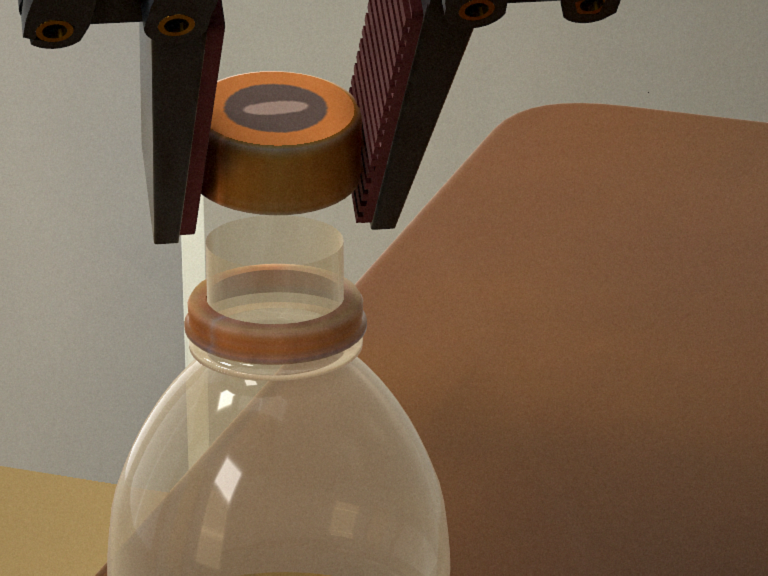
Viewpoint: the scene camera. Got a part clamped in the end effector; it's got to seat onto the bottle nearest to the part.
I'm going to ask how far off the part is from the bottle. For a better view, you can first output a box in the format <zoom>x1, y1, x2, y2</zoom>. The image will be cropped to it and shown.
<zoom>120, 0, 480, 360</zoom>
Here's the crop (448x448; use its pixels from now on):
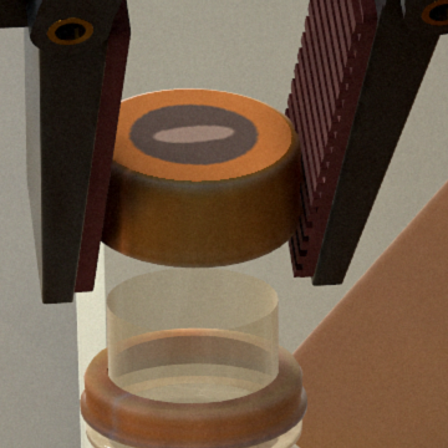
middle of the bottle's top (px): [193, 368]
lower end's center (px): [192, 214]
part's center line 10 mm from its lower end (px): [193, 155]
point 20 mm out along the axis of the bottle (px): [192, 246]
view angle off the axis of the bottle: 67°
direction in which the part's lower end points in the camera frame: [-0.04, 0.85, 0.52]
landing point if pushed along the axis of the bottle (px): [193, 363]
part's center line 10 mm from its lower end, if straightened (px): [191, 151]
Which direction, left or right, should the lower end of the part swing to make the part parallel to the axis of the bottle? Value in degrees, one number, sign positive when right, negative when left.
2
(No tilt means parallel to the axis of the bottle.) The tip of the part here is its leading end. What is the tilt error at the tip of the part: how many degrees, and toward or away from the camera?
8° away from the camera
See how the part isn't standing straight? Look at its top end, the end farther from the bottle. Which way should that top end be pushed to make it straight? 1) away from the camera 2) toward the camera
1
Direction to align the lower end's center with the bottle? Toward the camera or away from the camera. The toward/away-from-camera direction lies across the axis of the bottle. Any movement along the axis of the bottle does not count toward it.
toward
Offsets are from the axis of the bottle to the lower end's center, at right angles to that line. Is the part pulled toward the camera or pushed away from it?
pushed
